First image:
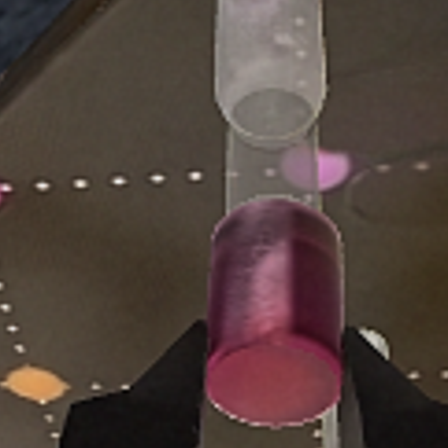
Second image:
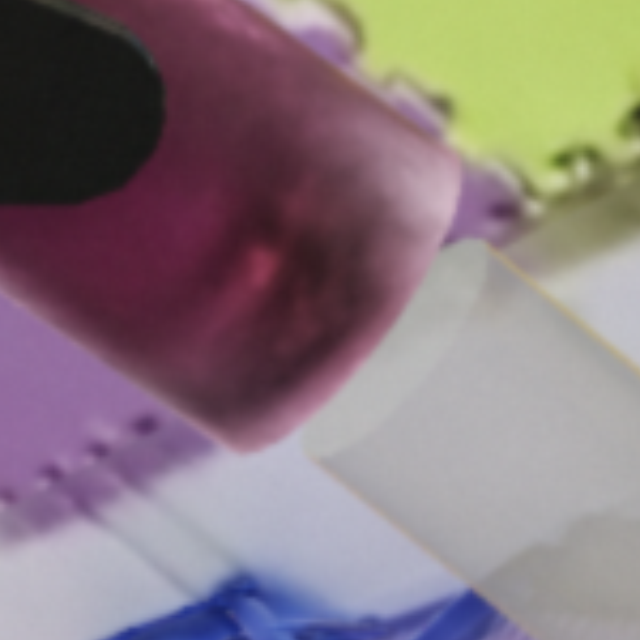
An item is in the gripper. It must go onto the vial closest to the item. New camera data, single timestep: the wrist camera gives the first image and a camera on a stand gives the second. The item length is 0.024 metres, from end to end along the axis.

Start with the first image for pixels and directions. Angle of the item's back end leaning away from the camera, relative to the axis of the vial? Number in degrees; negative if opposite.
-3.2
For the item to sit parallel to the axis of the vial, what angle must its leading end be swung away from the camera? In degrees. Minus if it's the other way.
-3.2
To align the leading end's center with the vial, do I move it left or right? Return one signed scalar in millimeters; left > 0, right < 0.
0.3
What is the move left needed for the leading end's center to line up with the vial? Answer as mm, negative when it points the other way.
0.3
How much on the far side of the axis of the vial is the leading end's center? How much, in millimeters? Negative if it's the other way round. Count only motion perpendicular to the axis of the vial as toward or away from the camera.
0.1
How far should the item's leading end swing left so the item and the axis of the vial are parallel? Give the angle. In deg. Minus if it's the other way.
1.6
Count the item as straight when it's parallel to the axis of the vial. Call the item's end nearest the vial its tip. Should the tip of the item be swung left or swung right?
It should be swung left.
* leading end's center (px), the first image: (276, 245)
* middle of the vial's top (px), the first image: (273, 227)
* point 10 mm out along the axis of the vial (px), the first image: (274, 284)
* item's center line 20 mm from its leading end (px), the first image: (273, 364)
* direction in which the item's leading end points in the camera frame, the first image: [0.04, -0.66, 0.75]
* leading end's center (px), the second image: (340, 300)
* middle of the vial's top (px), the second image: (392, 347)
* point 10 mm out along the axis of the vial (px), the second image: (224, 211)
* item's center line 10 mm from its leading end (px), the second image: (164, 174)
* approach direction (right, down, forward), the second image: [0.77, 0.61, 0.17]
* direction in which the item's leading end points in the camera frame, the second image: [0.81, 0.56, 0.18]
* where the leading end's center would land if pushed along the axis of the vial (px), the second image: (394, 343)
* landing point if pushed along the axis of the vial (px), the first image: (276, 228)
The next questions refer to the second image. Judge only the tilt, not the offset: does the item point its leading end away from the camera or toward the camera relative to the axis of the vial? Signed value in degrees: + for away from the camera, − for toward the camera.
1.0
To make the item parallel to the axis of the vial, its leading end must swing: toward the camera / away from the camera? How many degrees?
toward, 1.0 degrees
